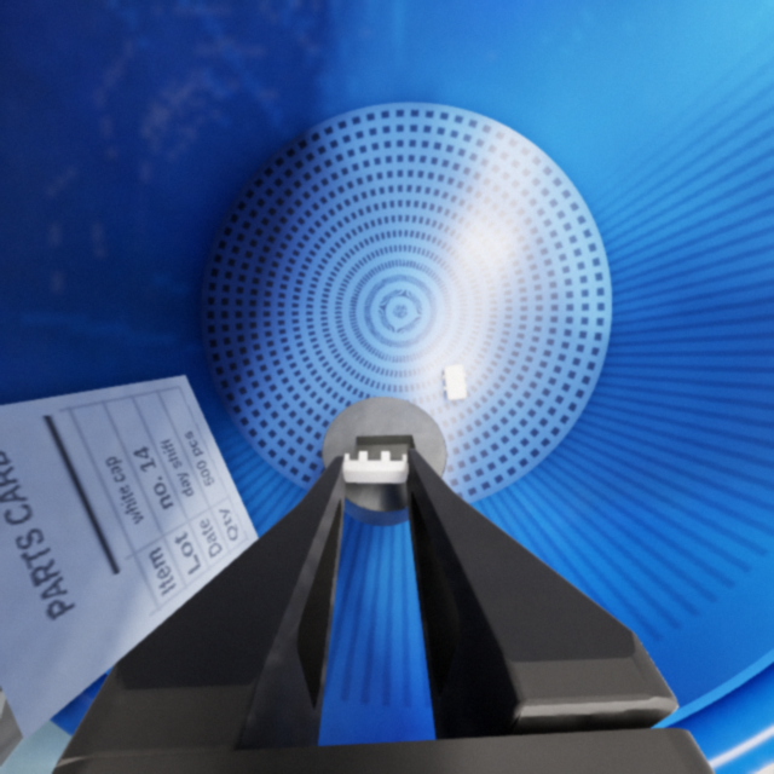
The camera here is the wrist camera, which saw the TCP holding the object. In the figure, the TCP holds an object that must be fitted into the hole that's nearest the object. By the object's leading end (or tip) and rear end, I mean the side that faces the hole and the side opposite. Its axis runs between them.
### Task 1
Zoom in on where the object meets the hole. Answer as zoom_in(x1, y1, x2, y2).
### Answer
zoom_in(290, 410, 460, 580)
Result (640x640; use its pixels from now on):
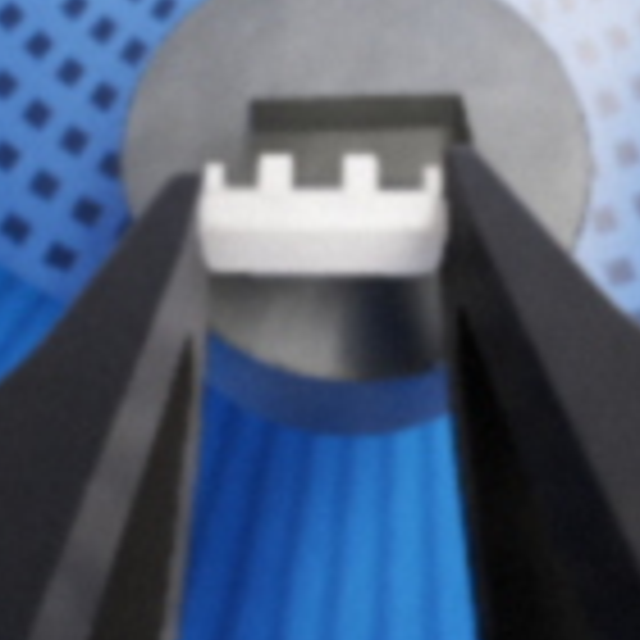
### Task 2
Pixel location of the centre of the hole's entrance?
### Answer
(358, 135)
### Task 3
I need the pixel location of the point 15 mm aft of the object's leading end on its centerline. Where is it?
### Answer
(322, 189)
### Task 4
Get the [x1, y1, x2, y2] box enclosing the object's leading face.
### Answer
[217, 216, 425, 277]
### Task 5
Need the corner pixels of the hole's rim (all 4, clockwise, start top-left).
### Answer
(242, 98), (467, 92), (477, 173), (241, 180)
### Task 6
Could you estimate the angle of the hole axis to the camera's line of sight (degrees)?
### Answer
27°
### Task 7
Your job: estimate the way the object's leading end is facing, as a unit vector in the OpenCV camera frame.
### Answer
[-0.03, 0.60, 0.80]
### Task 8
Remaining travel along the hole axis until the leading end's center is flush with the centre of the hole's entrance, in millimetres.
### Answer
10 mm
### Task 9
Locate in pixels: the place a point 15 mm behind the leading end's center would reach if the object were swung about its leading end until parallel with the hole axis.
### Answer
(325, 186)
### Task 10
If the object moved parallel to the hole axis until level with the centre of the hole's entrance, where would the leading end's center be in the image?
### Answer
(320, 280)
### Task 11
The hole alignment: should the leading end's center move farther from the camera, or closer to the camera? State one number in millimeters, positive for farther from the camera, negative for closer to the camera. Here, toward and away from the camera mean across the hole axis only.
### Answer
+18
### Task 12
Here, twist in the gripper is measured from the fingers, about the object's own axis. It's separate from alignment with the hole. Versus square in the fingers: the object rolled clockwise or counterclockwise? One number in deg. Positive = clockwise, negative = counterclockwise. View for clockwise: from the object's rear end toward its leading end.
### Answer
+1
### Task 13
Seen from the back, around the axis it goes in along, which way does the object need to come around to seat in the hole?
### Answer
Counterclockwise
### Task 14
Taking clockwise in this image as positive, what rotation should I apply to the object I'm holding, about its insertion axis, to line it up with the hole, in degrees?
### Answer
-3°
